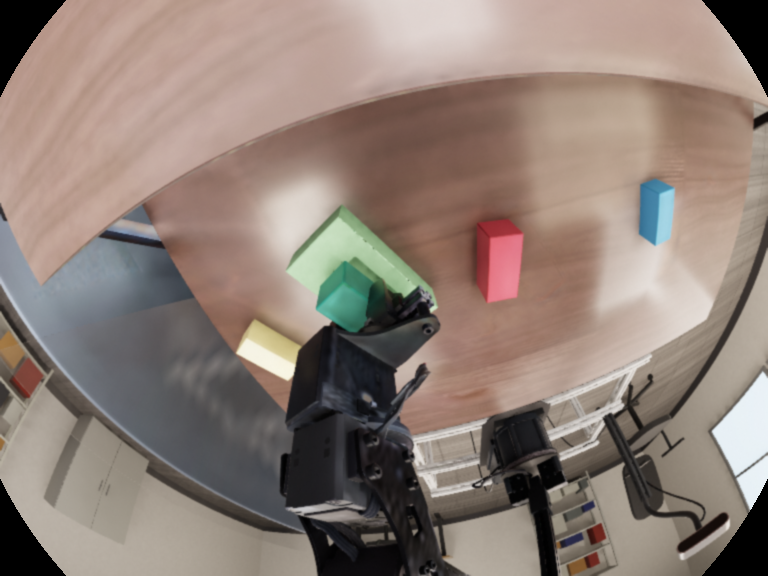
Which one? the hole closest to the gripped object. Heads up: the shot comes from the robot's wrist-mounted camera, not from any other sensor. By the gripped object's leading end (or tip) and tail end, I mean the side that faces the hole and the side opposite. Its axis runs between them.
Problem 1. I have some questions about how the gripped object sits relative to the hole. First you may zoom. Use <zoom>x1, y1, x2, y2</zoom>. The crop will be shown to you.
<zoom>290, 140, 490, 340</zoom>
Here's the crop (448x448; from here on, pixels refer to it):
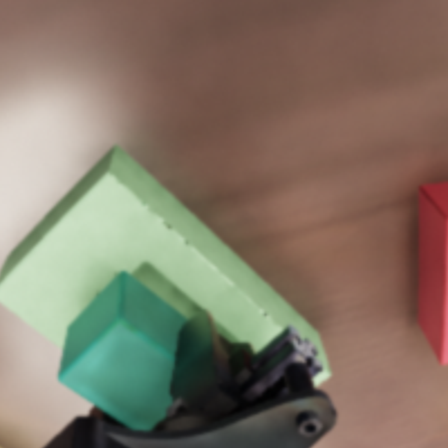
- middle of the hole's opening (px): [180, 343]
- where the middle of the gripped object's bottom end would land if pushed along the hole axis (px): [165, 337]

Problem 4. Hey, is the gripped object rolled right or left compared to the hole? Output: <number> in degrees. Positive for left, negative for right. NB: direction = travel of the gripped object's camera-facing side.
2

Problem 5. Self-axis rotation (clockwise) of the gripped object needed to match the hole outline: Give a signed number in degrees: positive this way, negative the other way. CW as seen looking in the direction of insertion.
2
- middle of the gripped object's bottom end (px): [165, 350]
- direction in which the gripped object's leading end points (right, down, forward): [-0.07, -0.55, 0.83]

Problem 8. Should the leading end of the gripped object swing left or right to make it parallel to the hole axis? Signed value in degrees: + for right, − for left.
1

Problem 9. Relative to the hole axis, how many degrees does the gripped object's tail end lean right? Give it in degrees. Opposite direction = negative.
1
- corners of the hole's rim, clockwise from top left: [83, 316], [145, 259], [272, 368], [210, 415]
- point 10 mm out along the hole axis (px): [181, 361]
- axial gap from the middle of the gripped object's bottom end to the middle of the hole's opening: 7.5 mm

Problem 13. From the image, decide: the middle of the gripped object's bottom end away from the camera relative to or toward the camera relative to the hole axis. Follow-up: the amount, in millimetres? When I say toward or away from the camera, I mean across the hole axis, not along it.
toward, 2.6 mm

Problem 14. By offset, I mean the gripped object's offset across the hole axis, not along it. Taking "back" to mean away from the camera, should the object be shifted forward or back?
back
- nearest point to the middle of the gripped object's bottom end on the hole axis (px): [181, 356]

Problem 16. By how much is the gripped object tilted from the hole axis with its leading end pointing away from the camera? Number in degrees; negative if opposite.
1
